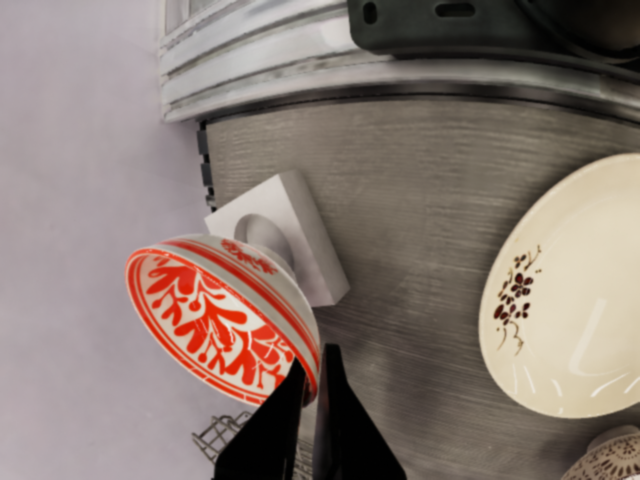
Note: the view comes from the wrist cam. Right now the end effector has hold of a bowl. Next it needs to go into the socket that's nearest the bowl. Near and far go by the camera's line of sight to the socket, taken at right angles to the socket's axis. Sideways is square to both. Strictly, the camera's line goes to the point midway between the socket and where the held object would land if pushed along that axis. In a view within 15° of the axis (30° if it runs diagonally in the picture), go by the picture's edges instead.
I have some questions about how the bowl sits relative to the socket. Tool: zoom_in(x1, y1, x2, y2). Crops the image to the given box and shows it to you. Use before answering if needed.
zoom_in(120, 140, 370, 390)
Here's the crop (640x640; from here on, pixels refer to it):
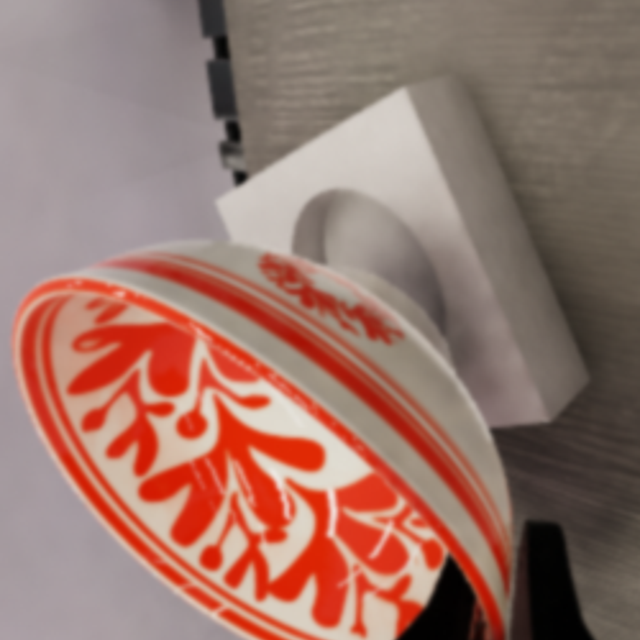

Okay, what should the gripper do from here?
Tilt the bowl's back end 14° toward the top of the picture and 4° away from the viewer, pivoting on its leading end. Shift the bowl 12.9 mm toward the top of the picture and 2.9 mm away from the viewer. Then slide it straight in.
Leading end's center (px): (365, 347)
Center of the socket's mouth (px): (362, 288)
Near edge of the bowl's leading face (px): (428, 310)
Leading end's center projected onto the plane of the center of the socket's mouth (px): (395, 328)
